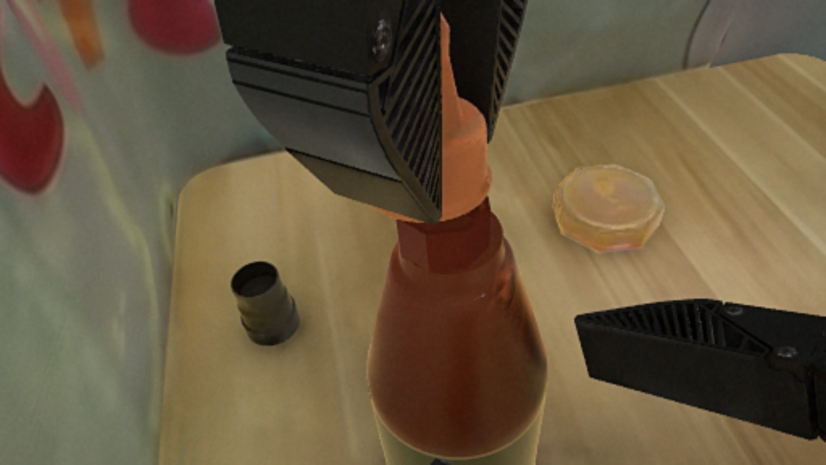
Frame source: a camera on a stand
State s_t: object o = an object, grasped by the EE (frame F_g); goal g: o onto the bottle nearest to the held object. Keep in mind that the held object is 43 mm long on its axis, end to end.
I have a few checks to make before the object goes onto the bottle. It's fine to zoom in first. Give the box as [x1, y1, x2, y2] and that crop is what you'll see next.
[320, 110, 560, 350]
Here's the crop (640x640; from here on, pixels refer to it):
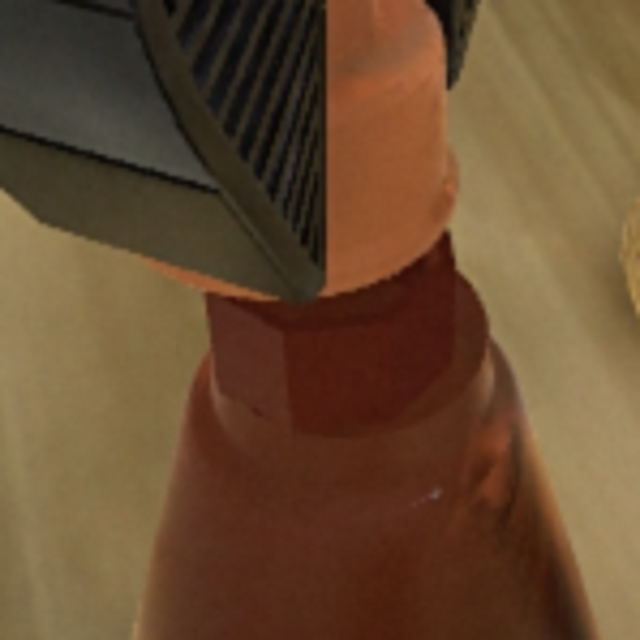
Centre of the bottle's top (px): [324, 238]
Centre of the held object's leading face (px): [281, 191]
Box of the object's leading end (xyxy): [106, 96, 456, 303]
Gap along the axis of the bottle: 5 mm
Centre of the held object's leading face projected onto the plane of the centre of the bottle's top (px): [284, 229]

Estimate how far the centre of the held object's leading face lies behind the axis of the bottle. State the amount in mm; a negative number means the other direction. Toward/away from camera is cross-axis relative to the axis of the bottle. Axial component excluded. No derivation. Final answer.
2

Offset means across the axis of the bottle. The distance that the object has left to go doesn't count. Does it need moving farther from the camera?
No.

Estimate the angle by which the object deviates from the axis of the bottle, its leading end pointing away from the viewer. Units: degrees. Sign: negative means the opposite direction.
-6

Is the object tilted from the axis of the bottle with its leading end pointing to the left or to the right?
Left

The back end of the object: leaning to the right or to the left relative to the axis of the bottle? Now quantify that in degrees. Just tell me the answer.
3° right
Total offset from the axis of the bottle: 4 mm
